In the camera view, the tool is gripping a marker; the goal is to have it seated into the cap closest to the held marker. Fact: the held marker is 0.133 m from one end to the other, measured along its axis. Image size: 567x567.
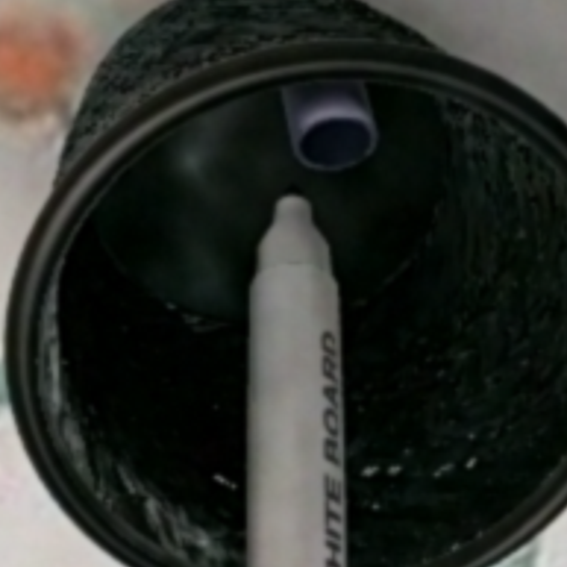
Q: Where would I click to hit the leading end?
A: [292, 185]
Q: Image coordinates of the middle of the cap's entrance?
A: [335, 143]
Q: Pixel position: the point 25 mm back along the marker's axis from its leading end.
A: [293, 284]
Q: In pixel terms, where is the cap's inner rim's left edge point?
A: [299, 150]
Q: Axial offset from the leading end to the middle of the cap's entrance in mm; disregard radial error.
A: 3 mm
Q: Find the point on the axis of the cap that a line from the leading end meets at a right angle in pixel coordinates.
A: [338, 155]
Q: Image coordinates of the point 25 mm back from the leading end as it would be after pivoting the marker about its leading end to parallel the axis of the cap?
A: [312, 290]
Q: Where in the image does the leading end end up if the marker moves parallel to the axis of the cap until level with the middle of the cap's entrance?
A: [290, 172]
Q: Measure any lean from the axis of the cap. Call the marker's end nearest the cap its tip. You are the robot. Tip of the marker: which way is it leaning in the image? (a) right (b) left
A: a
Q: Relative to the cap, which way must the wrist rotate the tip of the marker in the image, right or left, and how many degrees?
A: Left, 7 degrees
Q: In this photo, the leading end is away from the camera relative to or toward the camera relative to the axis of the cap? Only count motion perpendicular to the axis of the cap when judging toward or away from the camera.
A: away
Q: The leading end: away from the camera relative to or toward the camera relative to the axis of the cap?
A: away
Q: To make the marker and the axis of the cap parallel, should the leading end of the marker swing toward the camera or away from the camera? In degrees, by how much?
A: toward, 6 deg
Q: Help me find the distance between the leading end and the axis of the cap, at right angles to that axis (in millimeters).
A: 11 mm
